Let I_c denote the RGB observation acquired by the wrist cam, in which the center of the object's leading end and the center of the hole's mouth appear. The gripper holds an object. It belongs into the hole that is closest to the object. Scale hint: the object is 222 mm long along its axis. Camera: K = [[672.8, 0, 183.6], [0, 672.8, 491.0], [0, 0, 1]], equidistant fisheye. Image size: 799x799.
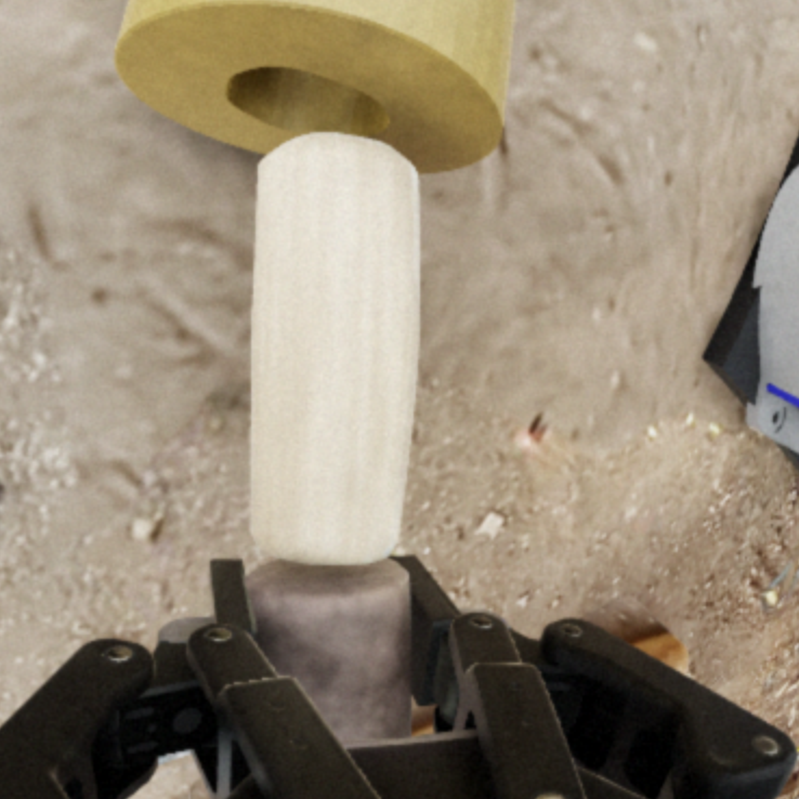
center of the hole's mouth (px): [305, 105]
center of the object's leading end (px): [332, 155]
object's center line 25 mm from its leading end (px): [336, 256]
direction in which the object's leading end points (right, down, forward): [0.00, -0.99, -0.11]
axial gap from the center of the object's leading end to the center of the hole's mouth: 13.4 mm
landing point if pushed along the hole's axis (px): [341, 105]
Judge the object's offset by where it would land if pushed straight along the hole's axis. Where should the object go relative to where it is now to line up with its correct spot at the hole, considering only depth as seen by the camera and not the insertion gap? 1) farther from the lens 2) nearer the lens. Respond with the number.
1
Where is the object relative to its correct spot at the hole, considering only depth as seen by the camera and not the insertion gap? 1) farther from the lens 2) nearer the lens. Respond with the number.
2
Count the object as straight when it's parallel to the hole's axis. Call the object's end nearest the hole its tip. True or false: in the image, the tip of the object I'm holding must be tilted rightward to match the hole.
True
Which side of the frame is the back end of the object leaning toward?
Right
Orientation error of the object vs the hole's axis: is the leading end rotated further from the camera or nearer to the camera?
further
